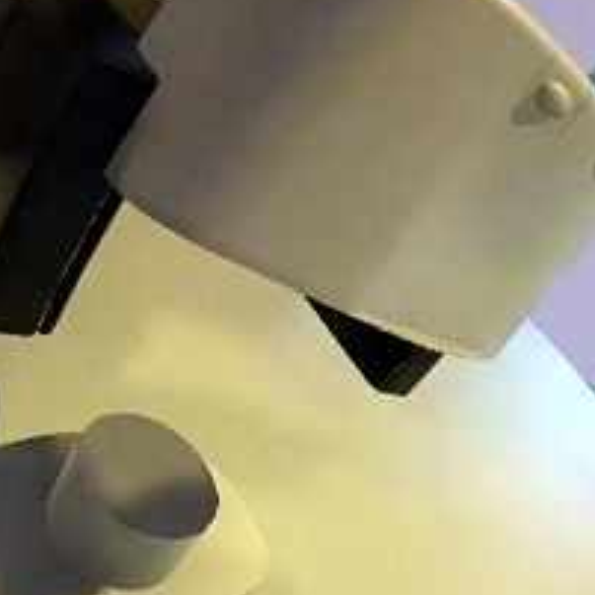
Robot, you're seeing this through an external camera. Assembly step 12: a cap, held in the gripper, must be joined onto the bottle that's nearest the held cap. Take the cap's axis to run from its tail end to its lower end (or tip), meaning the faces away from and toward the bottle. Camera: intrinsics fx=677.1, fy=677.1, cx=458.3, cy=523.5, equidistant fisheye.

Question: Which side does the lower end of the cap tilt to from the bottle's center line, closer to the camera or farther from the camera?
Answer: Closer
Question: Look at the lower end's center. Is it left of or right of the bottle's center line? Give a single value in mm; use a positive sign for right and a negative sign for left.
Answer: +0.3
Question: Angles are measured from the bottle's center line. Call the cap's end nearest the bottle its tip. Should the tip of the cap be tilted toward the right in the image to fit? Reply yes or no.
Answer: no
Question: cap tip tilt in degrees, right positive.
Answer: 6
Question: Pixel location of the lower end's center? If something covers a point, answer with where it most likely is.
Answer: (321, 253)
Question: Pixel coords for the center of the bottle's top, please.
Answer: (150, 472)
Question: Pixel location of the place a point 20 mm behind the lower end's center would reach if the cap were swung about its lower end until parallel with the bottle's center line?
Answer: (480, 83)
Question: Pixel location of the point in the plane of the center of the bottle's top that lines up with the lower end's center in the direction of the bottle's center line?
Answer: (151, 476)
